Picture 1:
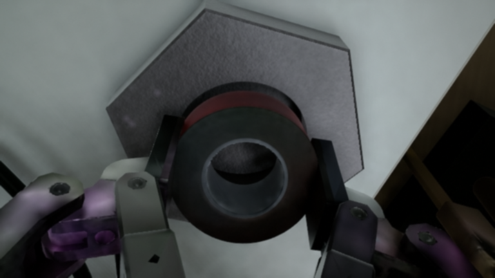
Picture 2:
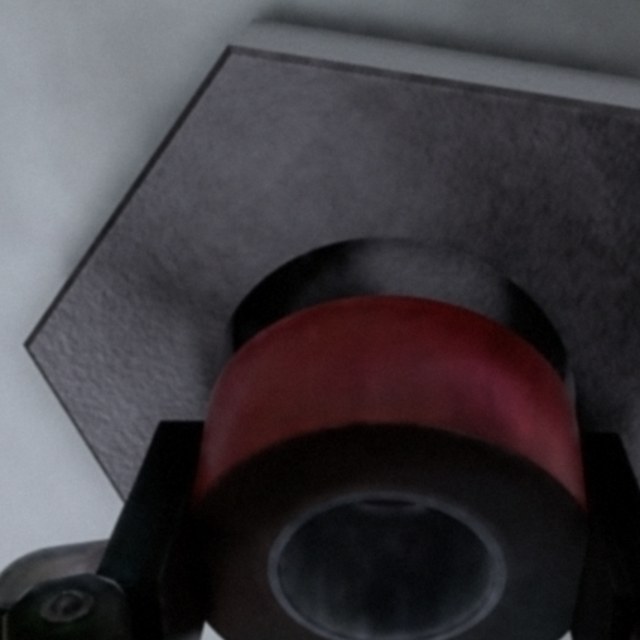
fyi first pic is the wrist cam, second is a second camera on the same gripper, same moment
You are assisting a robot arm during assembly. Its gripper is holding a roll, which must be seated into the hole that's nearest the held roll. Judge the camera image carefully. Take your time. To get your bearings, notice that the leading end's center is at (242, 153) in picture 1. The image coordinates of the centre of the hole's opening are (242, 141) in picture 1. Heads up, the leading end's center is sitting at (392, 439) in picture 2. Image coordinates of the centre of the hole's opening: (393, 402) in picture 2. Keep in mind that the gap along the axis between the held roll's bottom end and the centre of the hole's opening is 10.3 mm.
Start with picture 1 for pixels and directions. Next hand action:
Swing the roll's rear end 11° away from the camera, pivoting on its leading end. Then slide it straight in.
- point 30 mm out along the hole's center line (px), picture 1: (246, 183)
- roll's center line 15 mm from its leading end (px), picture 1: (243, 168)
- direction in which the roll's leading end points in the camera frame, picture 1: [-0.04, -0.33, 0.94]
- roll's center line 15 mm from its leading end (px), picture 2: (390, 517)
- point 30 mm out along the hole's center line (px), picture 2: (378, 523)
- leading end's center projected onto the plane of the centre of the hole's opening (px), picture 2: (396, 403)
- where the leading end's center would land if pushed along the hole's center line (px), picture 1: (241, 140)
